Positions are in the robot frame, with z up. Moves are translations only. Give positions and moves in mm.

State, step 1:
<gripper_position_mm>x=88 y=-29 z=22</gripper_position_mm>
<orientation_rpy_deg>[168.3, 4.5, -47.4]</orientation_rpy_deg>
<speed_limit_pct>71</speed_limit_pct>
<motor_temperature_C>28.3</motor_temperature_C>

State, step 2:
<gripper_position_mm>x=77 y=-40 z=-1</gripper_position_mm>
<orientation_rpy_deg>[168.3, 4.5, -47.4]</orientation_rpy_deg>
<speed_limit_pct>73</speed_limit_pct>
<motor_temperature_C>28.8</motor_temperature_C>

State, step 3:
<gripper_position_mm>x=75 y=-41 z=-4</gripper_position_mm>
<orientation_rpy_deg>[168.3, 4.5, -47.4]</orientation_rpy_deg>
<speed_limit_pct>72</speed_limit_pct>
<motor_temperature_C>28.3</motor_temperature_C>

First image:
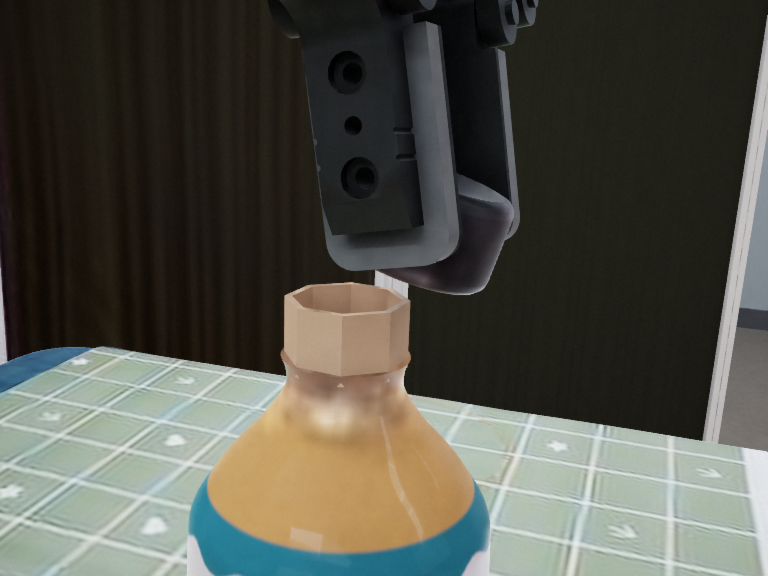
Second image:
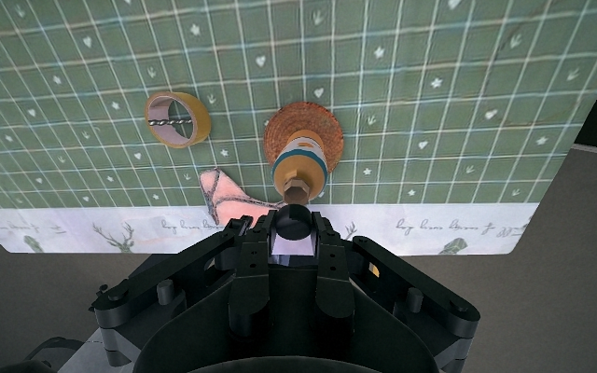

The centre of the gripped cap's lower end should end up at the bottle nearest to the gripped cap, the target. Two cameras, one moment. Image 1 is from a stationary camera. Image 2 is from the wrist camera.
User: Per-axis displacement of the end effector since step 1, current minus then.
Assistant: x=-13 y=-12 z=-26
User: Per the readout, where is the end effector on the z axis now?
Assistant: -4
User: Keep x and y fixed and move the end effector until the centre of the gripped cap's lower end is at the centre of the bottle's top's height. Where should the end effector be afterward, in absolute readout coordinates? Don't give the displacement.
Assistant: x=75 y=-41 z=-12
